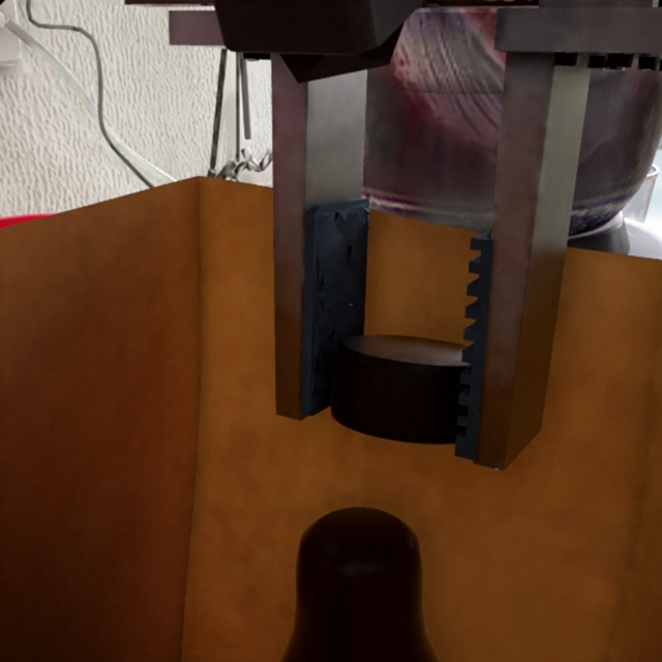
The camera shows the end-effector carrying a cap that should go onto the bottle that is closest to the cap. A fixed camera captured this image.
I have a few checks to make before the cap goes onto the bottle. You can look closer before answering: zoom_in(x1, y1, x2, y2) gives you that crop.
zoom_in(310, 340, 610, 640)
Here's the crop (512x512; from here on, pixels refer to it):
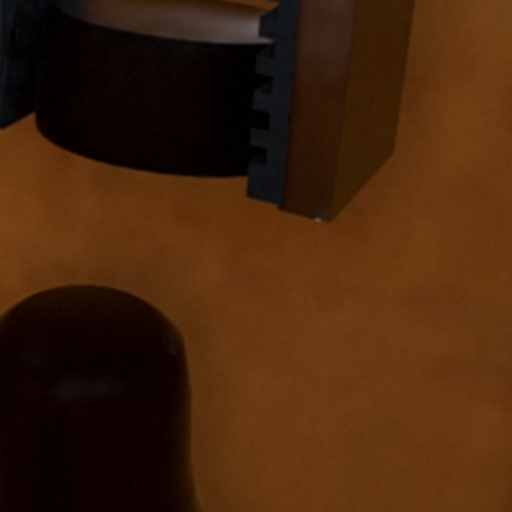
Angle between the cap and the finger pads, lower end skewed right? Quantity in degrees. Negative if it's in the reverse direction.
0
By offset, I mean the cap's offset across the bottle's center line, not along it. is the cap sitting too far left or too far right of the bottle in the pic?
too far right
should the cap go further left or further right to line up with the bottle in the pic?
further left
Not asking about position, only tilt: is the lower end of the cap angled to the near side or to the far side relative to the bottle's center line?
near side
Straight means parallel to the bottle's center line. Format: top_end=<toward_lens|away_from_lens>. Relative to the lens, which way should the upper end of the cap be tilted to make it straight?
top_end=toward_lens
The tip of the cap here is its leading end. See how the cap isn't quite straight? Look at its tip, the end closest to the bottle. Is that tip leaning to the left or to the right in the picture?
Left
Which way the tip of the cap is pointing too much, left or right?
It points too much to the left.
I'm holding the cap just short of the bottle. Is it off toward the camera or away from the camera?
It's off away from the camera.
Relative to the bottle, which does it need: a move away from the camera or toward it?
toward
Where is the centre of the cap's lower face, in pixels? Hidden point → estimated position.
(166, 138)
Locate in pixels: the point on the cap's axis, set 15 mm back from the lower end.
(180, 14)
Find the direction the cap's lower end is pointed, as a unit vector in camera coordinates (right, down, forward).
[-0.09, 0.98, 0.17]
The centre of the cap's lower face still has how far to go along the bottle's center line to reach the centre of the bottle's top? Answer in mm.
25 mm
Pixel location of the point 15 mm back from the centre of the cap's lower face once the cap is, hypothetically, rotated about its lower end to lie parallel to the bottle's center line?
(168, 21)
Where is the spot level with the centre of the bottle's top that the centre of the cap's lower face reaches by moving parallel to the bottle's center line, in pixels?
(164, 320)
